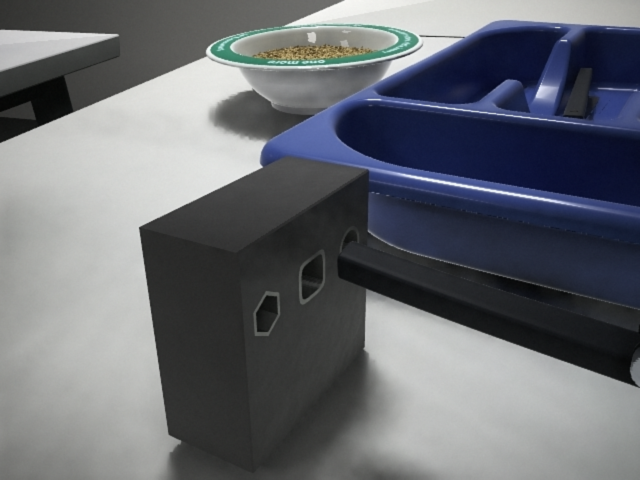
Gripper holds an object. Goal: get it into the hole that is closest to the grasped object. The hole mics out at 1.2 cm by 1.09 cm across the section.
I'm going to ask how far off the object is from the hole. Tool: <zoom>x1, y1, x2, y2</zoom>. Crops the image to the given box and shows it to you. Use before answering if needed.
<zoom>220, 160, 410, 350</zoom>
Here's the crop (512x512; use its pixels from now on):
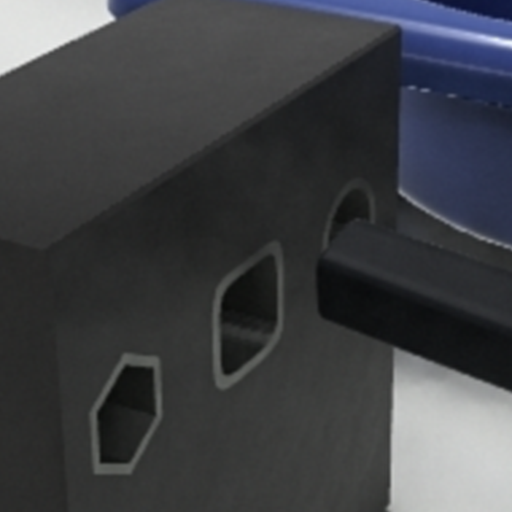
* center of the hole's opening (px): (249, 315)
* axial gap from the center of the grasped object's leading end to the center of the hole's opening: 7.6 mm
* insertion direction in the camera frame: [-0.87, -0.20, 0.46]
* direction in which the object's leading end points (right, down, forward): [-0.87, -0.27, 0.41]
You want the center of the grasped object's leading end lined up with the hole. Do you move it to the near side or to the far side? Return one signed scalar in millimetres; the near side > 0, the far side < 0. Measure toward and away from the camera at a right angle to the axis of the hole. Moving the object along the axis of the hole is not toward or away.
1.2
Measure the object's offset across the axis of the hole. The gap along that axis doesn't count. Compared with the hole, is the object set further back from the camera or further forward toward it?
Further back
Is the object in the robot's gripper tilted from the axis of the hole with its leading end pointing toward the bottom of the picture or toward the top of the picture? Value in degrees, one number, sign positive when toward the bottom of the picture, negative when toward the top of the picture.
-4
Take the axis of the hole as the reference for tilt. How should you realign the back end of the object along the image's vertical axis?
Tilt it up
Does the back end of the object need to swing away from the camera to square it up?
No
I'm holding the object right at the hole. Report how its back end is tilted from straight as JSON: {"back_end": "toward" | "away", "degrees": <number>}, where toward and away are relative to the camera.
{"back_end": "away", "degrees": 3}
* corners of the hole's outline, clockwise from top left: (218, 292), (277, 247), (277, 336), (220, 385)
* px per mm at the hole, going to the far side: 4.3
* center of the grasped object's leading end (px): (333, 267)
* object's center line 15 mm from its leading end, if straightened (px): (466, 299)
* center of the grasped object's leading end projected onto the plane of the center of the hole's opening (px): (270, 251)
